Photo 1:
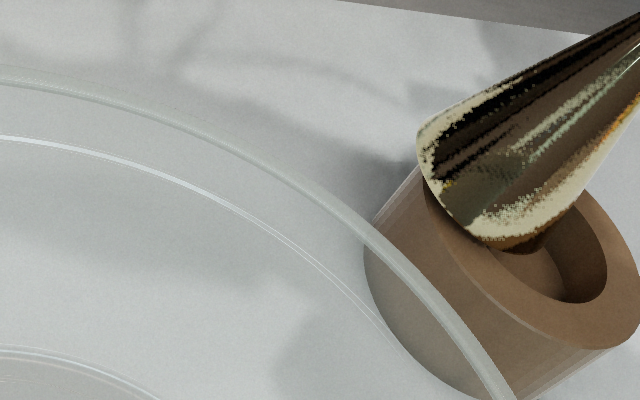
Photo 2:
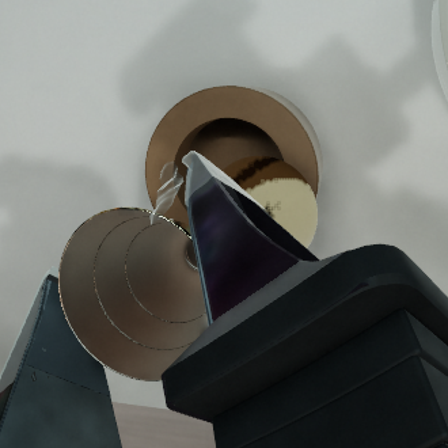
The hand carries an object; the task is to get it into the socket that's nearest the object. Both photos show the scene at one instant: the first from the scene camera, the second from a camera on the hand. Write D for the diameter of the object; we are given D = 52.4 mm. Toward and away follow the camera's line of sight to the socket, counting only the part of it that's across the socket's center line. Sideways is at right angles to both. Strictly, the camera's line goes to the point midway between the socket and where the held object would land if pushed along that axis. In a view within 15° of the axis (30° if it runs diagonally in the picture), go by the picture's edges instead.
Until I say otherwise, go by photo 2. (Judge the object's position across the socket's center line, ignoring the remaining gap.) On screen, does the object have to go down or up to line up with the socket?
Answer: Up

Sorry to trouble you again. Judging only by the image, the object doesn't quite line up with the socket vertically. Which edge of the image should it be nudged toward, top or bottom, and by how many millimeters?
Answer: Top, 15.6 mm

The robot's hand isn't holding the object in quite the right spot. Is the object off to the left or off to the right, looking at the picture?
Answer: It's off to the right.

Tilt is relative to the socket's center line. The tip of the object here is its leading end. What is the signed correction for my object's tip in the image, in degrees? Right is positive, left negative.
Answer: -4°

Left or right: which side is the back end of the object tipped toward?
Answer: Left

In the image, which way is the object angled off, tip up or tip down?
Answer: Tip down
